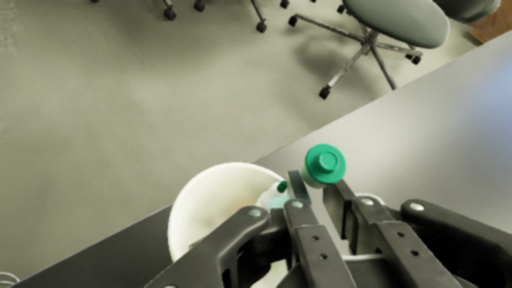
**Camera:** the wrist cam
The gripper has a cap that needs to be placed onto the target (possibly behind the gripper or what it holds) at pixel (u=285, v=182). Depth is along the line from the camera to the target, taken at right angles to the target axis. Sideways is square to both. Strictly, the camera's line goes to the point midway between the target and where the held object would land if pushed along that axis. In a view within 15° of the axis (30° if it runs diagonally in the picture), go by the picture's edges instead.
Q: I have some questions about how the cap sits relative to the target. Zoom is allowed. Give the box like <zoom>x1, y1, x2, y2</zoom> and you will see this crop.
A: <zoom>270, 110, 370, 210</zoom>
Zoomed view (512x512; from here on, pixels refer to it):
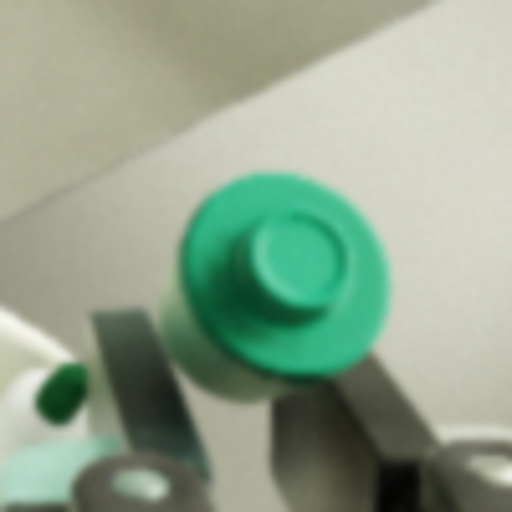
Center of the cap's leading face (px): [236, 324]
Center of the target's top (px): [76, 373]
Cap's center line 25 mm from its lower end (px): [290, 259]
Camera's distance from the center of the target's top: 17.2 cm
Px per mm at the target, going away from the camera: 7.3
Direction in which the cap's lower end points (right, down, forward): [0.00, 0.32, 0.95]
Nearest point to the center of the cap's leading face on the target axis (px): [139, 286]
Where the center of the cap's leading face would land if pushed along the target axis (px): [165, 407]
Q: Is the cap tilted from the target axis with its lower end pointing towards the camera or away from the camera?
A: Away
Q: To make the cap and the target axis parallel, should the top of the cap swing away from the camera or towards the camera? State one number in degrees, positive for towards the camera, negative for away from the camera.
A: -23
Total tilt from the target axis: 23°
